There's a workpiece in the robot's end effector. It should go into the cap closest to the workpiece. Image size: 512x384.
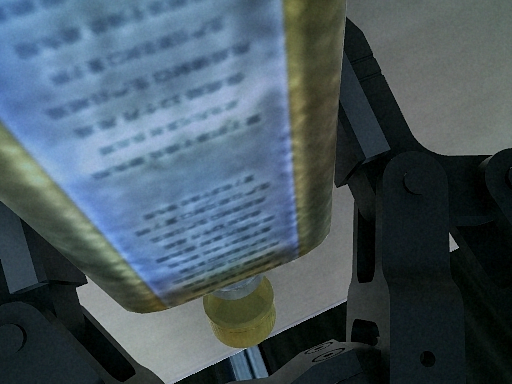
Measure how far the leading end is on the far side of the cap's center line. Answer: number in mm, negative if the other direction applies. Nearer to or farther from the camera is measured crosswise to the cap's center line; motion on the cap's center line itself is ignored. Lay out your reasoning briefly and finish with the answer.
Leading end at (232, 268), cap at (238, 296)
Gap along the axis ≈ 24.4 mm
Pushed straight in, it lands at (240, 301)
Its miss has a component of 5.7 px toward the camera
Scale that way ≈ 2.04 px/mm
Offset = 5.7 / 2.04 = 2.8 mm
Final answer: -2.8

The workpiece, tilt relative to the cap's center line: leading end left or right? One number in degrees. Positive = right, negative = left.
+4

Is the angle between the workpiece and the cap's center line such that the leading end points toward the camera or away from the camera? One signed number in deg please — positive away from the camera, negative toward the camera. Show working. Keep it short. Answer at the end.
Leading end at (232, 268)
50 mm back along its center line: (207, 205)
If it were straight, that would be at (211, 176)
The difference has a component of 24.6 px toward the camera
At about 2.32 px/mm, that's 24.6 / 2.32 = 10.6 mm
Its back end leans asin(10.6 / 50) = 12° that way, so its leading end points away from the camera
Final answer: +12
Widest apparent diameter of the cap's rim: 61 px
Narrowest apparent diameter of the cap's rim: 52 px
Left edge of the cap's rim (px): (208, 303)
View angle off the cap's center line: 32°
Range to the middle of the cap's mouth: 20.9 cm
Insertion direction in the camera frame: [0.10, 0.69, 0.72]
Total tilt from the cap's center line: 13°
